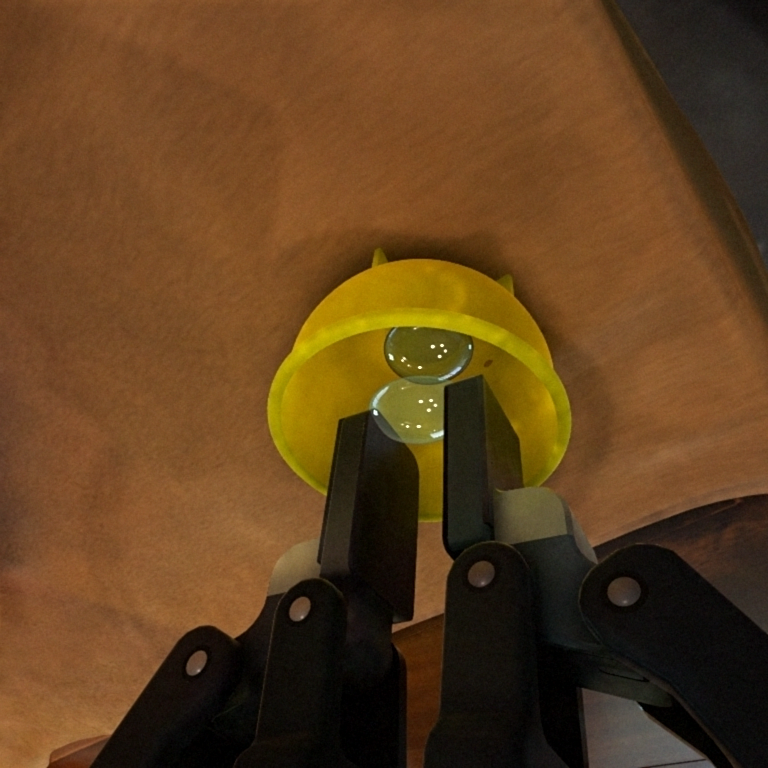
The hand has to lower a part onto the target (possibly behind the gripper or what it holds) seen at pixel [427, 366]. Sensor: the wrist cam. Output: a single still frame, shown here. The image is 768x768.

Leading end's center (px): (419, 398)
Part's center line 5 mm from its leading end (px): (420, 419)
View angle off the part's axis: 56.2°
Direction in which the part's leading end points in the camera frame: [-0.01, -0.82, 0.58]
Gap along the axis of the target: 14.5 mm
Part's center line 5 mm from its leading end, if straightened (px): (418, 416)
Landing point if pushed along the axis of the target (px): (422, 351)
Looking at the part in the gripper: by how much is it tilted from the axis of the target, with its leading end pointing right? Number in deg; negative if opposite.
-5.3
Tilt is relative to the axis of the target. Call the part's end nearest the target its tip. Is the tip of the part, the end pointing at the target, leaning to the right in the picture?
No
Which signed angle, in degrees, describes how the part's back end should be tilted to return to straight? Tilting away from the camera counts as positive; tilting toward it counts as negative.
-11.0°
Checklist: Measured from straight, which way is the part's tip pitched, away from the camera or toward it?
The tip is pitched 11.0° toward the camera.
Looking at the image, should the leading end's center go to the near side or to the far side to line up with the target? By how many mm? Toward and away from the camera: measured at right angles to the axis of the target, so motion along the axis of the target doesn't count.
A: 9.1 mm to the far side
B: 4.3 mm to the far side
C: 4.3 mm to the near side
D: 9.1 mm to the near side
B
